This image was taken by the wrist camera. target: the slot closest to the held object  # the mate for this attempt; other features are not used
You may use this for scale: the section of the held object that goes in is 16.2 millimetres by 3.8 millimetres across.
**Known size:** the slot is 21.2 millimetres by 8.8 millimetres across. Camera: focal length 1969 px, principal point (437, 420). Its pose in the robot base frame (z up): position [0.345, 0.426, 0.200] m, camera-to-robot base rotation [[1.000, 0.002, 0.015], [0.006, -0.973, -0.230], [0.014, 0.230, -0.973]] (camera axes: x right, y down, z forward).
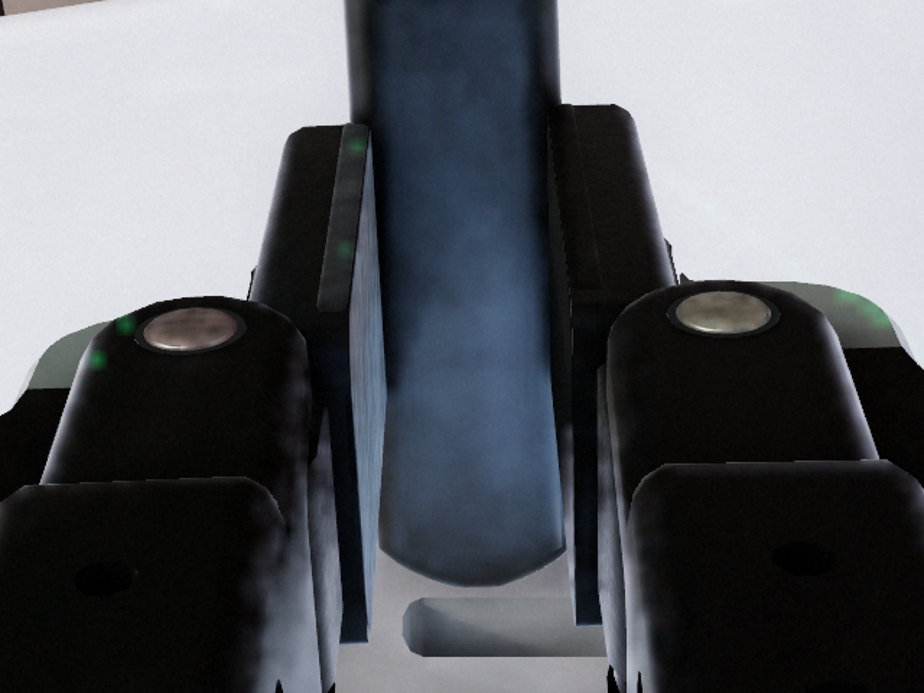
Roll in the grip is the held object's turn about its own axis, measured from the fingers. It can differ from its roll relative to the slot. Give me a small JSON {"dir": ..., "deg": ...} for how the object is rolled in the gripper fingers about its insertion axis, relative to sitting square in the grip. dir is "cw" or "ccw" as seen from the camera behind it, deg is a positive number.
{"dir": "cw", "deg": 2}
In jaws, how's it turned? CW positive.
+2°
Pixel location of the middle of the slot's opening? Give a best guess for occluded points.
(530, 626)
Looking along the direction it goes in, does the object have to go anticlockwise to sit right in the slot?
Yes
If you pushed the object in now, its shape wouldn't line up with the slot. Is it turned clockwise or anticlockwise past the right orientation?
It's turned clockwise past it.
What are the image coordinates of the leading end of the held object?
(477, 582)
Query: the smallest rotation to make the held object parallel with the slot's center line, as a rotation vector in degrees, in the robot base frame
[-1, 1, -3]
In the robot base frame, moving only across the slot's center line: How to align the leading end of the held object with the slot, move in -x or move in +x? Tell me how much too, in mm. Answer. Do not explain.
4 mm +x
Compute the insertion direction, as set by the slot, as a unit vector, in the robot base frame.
[0.00, -0.97, -0.25]
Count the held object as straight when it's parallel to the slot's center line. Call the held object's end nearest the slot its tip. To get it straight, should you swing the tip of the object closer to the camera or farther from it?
closer
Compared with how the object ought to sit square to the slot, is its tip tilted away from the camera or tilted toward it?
Away from the camera
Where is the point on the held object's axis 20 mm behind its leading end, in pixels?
(468, 365)
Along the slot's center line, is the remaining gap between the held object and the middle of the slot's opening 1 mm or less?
no
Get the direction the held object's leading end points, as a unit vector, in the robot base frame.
[0.05, -0.96, -0.27]
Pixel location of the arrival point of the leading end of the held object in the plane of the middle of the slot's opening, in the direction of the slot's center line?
(476, 623)
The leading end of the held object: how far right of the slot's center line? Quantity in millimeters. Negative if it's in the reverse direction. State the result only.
-4
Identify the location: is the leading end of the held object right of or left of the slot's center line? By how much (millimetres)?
4 mm left
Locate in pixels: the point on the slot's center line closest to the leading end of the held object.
(532, 585)
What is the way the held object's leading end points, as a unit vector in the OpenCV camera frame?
[0.05, 0.87, 0.48]
